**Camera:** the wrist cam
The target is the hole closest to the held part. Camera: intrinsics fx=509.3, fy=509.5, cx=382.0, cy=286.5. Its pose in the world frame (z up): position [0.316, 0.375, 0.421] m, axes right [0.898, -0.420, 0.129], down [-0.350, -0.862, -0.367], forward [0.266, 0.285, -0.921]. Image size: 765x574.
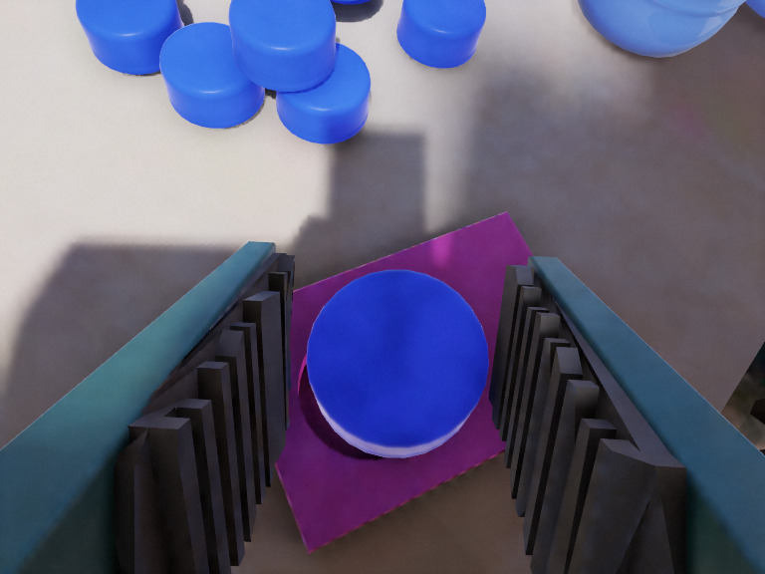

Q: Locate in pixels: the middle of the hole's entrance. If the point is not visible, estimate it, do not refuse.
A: [370, 384]

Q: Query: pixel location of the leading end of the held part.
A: [395, 371]

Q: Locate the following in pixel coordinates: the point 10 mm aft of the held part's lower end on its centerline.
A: [397, 356]

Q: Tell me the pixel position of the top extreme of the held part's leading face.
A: [394, 294]

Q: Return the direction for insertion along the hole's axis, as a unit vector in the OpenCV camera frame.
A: [-0.13, 0.37, 0.92]

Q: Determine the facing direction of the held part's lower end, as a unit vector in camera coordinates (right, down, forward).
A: [0.00, 0.39, 0.92]

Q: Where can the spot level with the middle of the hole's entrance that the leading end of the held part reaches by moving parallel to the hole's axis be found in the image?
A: [377, 396]

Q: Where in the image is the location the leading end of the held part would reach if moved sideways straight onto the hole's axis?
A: [386, 355]

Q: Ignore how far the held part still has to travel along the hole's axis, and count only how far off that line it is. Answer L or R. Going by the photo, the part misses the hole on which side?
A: R

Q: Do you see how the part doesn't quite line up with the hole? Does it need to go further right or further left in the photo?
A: It needs to go further left.

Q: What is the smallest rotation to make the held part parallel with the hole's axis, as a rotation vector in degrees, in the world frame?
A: [4, 6, 0]

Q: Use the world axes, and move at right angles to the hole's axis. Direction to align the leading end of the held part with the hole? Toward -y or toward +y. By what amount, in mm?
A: +y, 3.1 mm

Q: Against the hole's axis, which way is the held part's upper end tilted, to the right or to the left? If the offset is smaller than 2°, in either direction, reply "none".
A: left

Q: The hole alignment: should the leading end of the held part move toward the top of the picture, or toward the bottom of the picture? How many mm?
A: up, 2.7 mm

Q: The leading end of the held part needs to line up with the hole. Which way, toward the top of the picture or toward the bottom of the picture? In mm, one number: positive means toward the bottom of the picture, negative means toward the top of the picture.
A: -2.7

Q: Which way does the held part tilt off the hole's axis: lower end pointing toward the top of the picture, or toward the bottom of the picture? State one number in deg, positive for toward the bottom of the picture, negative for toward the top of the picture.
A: 1.1

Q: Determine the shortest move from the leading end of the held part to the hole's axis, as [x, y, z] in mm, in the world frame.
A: [-0.3, 3.1, 0.0]
